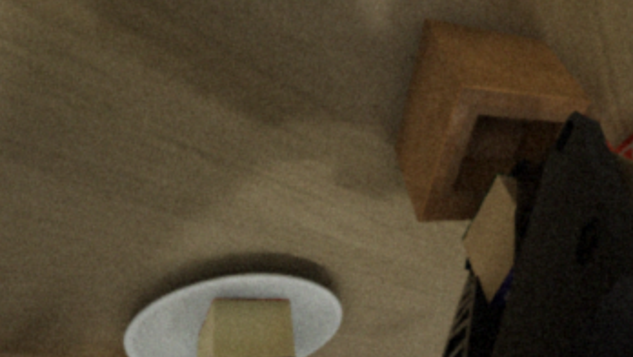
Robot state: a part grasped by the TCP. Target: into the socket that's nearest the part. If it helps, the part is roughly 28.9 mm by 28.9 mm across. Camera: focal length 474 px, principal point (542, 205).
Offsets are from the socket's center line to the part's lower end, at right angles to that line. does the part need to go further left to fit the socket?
no

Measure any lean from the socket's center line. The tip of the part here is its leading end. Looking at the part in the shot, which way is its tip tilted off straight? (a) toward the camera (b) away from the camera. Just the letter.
b

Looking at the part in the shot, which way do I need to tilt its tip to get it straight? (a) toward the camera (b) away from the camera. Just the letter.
a

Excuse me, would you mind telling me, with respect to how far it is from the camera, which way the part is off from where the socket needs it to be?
Too far from the camera

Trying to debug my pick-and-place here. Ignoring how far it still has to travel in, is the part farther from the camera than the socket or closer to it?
Farther

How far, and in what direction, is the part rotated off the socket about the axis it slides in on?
10 degrees clockwise

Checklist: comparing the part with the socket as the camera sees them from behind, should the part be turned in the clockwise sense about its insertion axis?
No
